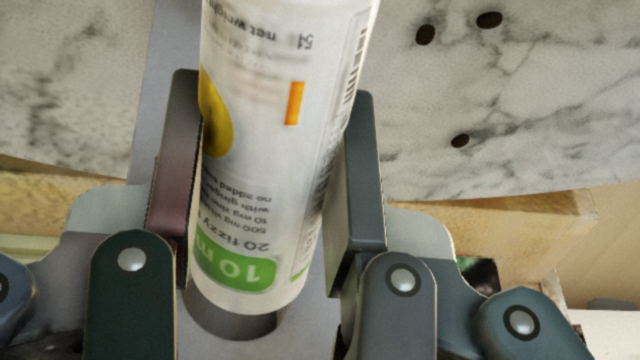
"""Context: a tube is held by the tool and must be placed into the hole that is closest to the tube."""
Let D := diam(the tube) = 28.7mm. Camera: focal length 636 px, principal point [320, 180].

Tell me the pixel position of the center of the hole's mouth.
[237, 287]
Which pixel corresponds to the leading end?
[249, 264]
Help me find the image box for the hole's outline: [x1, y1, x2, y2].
[180, 239, 292, 341]
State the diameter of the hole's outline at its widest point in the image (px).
113
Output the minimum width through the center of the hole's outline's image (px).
100
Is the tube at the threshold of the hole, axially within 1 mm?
No
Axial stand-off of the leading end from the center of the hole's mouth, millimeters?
14.2 mm
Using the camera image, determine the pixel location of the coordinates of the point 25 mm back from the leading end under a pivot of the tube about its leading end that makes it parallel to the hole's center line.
[273, 209]
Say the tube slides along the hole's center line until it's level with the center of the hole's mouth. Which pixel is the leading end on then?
[238, 290]
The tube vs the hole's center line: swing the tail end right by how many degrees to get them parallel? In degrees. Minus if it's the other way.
8
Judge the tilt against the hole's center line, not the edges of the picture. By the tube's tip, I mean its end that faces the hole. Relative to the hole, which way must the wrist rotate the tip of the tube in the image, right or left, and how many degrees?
Left, 8 degrees
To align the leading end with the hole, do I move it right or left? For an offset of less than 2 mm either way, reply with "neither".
neither
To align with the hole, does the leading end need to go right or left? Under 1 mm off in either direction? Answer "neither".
neither
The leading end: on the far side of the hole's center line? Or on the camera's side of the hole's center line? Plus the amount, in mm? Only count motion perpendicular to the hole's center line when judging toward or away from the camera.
0.6 mm to the camera's side
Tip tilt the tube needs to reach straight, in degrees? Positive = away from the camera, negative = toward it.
+4°
